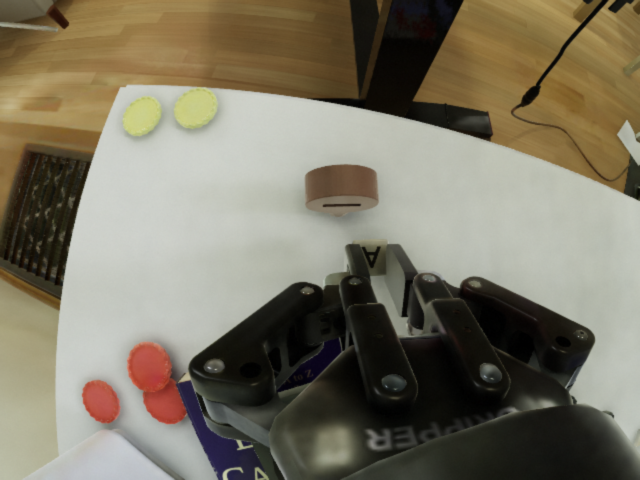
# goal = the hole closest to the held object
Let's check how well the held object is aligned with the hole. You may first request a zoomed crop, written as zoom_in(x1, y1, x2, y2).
zoom_in(290, 170, 430, 310)
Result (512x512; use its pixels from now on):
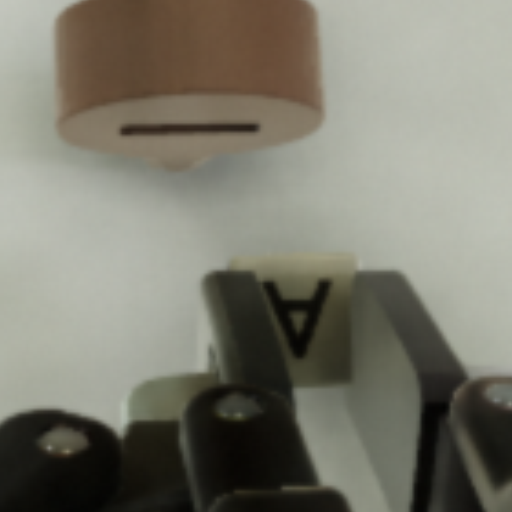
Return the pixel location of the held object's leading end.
(293, 254)
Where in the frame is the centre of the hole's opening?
(190, 128)
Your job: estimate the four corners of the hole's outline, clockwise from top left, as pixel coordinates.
(120, 125), (263, 122), (257, 132), (119, 135)
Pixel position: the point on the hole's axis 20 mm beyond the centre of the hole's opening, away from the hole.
(196, 267)
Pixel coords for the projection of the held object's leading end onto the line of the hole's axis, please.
(196, 254)
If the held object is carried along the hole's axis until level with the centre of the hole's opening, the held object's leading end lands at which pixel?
(286, 133)
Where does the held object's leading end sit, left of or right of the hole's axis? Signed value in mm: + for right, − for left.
14.0
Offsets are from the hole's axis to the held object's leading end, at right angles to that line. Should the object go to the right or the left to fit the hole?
It should go to the left.
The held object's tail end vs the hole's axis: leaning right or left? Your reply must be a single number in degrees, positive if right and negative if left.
-1
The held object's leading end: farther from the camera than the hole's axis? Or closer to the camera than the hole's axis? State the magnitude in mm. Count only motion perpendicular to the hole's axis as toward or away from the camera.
Hard to tell from this view: somewhere between 2.0 mm closer and 8.0 mm farther. A closer look or another angle would help.
